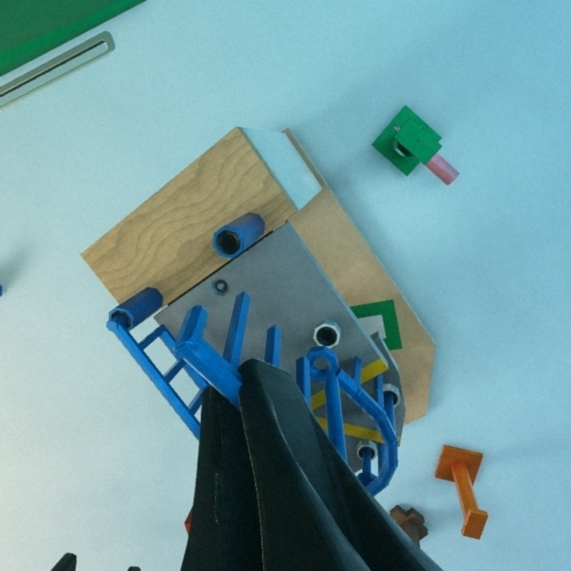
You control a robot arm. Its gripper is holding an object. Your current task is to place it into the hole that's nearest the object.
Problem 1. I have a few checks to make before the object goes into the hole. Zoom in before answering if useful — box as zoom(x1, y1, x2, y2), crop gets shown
zoom(250, 320, 380, 450)
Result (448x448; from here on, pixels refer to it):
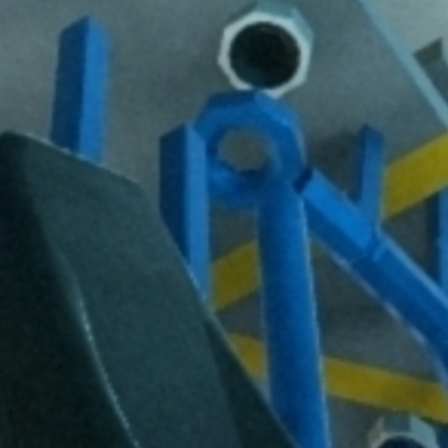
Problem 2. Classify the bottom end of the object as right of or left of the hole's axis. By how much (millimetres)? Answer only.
Right, 5.2 mm
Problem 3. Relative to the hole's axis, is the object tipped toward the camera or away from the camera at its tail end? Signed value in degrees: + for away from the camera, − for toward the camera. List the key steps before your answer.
If it were straight, the object would be seen about 28° from end-on
It's seen about 41° from end-on
Its tail end leans 41 - 28 = 13° away from the camera, so its leading end points toward the camera
=> +13
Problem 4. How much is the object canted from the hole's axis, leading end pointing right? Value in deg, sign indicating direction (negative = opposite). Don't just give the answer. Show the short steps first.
Leading end at (277, 185)
30 mm back along its center line: (294, 372)
If it were straight, that would be at (254, 318)
The difference has a component of 49.7 px right
At about 9.47 px/mm, that's 49.7 / 9.47 = 5.2 mm
Its tail end leans asin(5.2 / 30) = 10° that way, so its leading end points left
=> -10
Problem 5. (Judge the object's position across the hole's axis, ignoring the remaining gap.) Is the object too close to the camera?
Yes.
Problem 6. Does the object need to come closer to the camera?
No.
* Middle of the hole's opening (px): (241, 157)
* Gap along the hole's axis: 19.4 mm
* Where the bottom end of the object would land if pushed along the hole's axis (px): (288, 117)
